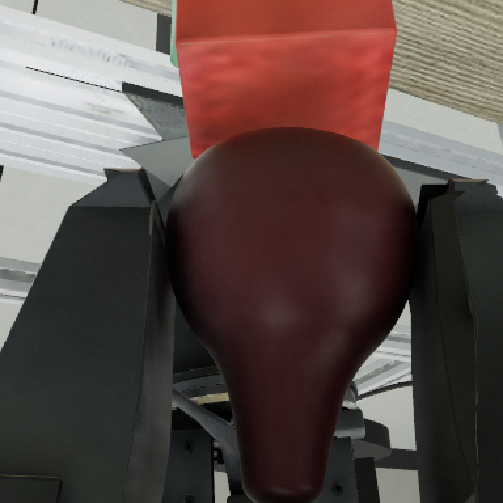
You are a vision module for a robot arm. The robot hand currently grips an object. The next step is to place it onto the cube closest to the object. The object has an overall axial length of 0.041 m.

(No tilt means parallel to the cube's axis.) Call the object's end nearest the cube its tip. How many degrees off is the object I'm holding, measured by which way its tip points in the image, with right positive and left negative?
5°
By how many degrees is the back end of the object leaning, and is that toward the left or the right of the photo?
5°, toward the left.
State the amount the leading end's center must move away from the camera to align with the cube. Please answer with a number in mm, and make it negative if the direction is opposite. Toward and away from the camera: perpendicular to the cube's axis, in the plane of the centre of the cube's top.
-2
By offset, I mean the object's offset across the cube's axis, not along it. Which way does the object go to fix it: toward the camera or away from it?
Toward the camera, 2 mm.
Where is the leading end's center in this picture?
(293, 182)
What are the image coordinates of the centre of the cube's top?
(286, 105)
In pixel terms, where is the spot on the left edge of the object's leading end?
(187, 180)
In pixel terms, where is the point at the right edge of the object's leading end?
(401, 183)
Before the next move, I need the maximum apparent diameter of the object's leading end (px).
216
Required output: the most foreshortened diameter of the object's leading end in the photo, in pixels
107
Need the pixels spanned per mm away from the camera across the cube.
4.1
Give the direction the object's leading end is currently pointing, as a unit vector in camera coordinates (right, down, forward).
[0.06, -0.83, 0.55]
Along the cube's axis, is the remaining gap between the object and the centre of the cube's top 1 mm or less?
No
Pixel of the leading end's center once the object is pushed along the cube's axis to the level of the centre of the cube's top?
(288, 114)
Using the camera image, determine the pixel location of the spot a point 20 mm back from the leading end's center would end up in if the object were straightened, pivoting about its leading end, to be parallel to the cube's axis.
(303, 322)
